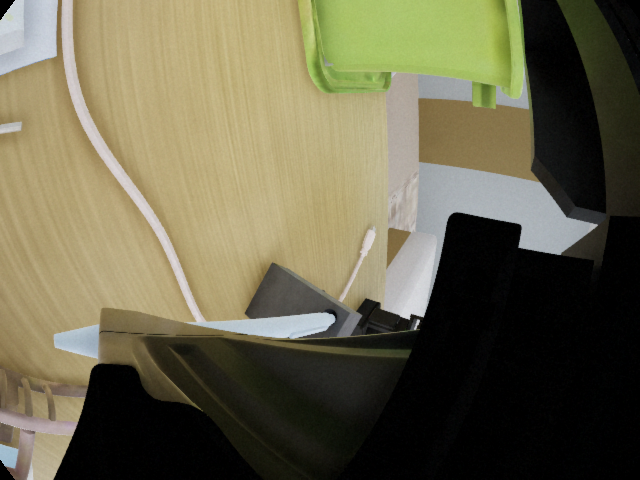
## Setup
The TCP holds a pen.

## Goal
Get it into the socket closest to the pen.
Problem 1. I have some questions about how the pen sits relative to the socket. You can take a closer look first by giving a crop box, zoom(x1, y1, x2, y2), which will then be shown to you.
zoom(280, 270, 380, 370)
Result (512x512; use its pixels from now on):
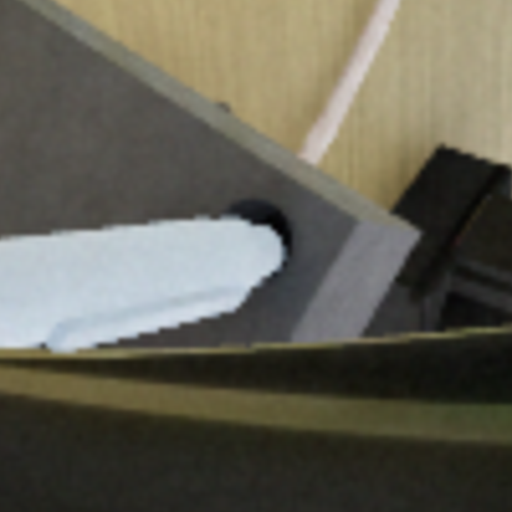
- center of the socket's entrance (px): (250, 242)
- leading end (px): (259, 250)
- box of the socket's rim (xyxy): [211, 198, 291, 285]
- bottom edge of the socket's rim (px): (245, 285)
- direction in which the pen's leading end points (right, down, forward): [0.44, 0.19, 0.88]
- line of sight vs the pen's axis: 25 deg
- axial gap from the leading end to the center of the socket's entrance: 2 mm
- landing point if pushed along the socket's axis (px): (264, 251)

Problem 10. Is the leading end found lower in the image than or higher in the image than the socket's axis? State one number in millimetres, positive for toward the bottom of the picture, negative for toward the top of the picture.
+1

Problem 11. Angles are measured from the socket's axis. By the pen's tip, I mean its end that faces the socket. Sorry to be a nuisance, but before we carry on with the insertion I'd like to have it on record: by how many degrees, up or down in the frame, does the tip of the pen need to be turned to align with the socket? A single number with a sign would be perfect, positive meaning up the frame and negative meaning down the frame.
-7°

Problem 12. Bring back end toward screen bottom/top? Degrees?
Toward screen top, 7°

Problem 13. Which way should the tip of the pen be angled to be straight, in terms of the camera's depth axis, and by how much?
Toward the camera, 2°

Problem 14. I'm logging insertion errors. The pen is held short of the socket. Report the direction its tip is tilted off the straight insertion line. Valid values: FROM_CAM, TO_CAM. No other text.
FROM_CAM

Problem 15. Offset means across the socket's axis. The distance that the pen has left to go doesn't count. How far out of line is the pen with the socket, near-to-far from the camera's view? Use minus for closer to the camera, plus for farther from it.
-2 mm
